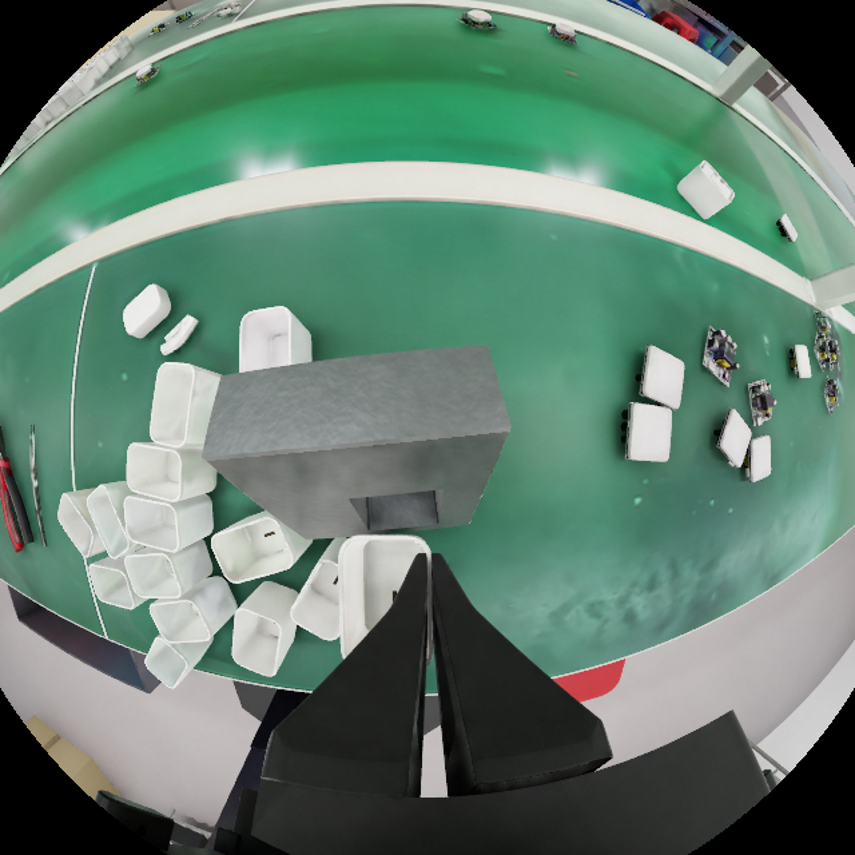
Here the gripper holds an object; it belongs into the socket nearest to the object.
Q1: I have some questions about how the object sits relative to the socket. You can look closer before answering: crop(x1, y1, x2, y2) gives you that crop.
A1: crop(290, 450, 510, 670)
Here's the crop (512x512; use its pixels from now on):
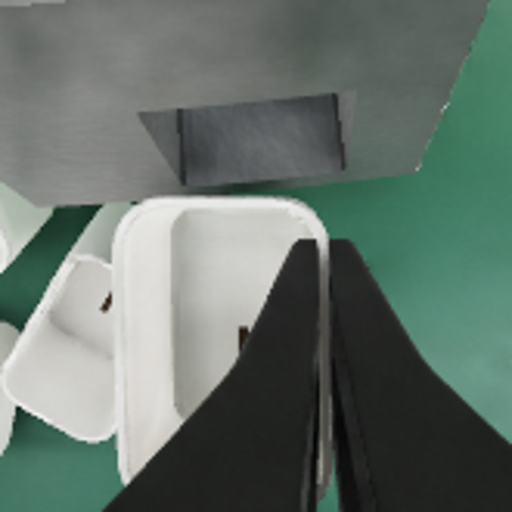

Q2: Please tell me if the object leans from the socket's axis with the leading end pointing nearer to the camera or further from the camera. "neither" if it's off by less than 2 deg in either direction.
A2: Nearer

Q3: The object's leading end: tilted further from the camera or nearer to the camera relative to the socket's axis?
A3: Nearer

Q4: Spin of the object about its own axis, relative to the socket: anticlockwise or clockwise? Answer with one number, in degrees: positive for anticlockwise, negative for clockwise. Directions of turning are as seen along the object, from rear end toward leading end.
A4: 0

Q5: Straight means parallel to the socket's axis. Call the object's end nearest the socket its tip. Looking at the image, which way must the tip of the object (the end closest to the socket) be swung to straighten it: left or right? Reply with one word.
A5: left

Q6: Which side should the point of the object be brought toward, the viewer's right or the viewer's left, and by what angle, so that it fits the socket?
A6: The viewer's left, 5°

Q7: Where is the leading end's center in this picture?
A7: (232, 196)

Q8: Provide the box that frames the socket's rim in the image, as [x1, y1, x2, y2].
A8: [135, 90, 357, 187]

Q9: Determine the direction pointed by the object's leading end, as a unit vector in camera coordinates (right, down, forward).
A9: [-0.02, -0.95, 0.30]

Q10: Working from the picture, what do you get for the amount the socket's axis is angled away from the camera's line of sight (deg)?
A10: 73 deg

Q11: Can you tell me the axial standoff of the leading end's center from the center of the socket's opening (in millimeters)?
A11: 7.9 mm

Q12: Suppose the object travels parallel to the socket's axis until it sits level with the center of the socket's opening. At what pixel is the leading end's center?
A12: (228, 149)

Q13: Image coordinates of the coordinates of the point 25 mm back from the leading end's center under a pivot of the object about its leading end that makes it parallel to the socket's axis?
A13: (247, 353)

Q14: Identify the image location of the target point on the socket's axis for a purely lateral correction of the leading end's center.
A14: (261, 194)

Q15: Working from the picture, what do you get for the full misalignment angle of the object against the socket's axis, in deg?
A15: 14 deg
